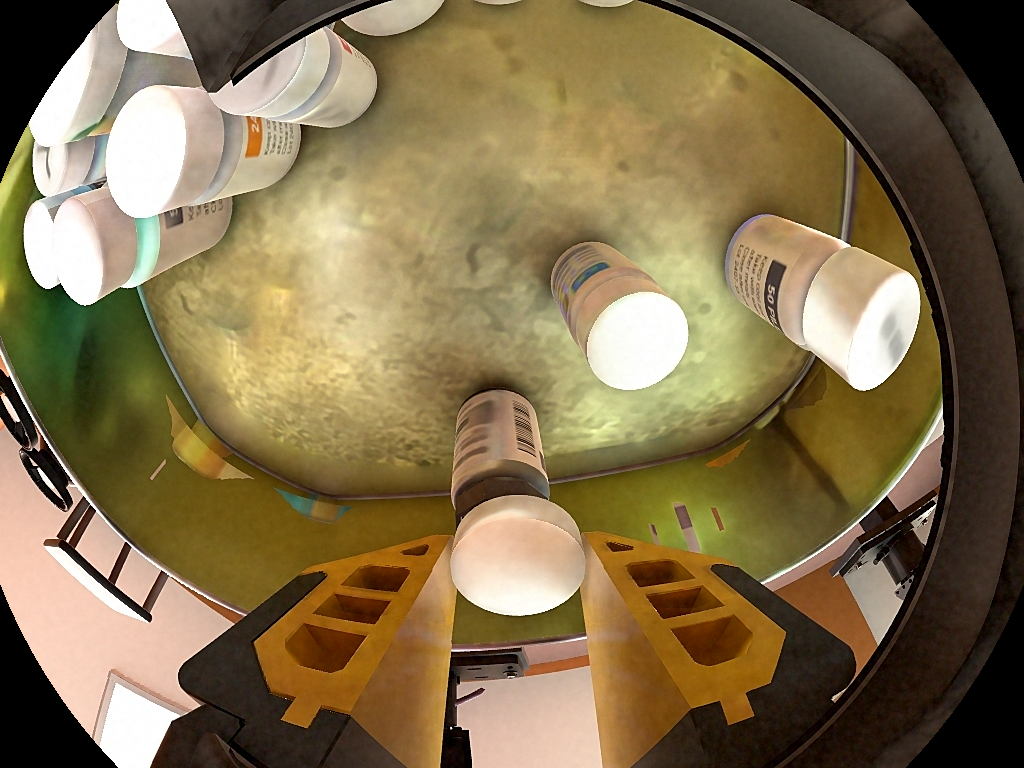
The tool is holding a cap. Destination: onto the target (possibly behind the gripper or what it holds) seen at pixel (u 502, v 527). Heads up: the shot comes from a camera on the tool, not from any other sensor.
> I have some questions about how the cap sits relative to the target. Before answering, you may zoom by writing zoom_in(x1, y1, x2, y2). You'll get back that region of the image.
zoom_in(390, 450, 630, 690)
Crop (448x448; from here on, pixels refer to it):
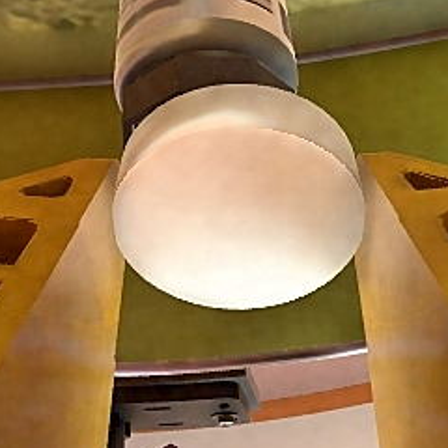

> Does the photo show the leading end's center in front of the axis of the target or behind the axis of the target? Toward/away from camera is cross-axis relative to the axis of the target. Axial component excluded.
In front

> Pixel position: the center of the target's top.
[209, 145]

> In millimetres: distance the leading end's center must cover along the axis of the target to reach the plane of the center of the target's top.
7.9 mm

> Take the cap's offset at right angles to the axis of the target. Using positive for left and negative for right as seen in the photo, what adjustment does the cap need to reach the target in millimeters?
+3.8 mm

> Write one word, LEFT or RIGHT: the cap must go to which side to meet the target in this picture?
LEFT

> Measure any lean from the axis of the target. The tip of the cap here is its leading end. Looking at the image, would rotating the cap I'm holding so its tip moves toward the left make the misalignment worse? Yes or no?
No

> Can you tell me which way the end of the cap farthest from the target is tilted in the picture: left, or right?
Left

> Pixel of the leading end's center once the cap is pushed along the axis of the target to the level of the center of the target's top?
[234, 136]

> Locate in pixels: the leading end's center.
[238, 180]

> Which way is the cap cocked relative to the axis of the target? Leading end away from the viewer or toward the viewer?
Away

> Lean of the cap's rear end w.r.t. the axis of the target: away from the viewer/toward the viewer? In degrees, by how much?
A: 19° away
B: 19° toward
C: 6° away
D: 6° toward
B

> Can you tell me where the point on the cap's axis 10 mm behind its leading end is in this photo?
[238, 227]

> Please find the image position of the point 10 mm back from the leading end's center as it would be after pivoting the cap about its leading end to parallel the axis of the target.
[243, 241]

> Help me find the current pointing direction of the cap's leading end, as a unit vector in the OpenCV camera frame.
[0.01, -0.25, 0.97]
